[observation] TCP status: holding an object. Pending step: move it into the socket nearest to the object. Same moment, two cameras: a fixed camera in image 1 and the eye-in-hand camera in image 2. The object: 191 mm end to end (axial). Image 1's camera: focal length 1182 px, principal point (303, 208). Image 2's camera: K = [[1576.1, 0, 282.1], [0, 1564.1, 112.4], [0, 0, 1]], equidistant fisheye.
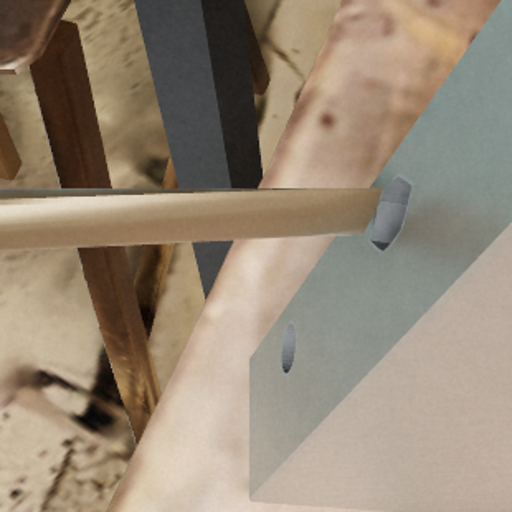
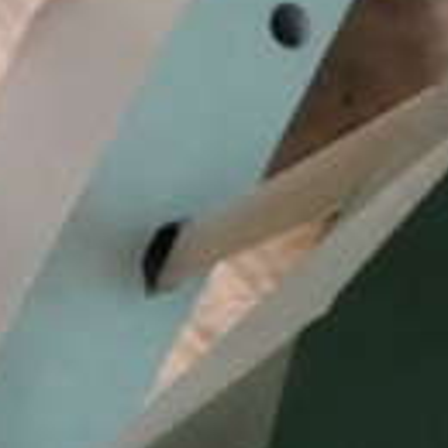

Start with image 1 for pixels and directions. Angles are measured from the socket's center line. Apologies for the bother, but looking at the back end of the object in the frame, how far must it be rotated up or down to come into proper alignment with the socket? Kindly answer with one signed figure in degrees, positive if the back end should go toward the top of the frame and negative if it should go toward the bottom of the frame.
+9°
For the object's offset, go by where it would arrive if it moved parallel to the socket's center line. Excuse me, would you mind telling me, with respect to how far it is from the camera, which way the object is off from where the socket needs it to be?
Too near the camera
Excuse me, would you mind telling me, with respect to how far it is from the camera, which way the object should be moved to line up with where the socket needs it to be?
Farther from the camera
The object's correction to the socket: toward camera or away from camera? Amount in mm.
Away from camera, 2 mm.
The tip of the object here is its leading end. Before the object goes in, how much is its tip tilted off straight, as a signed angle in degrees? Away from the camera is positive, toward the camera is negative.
-4°
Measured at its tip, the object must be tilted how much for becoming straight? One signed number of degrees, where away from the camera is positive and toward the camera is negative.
+4°
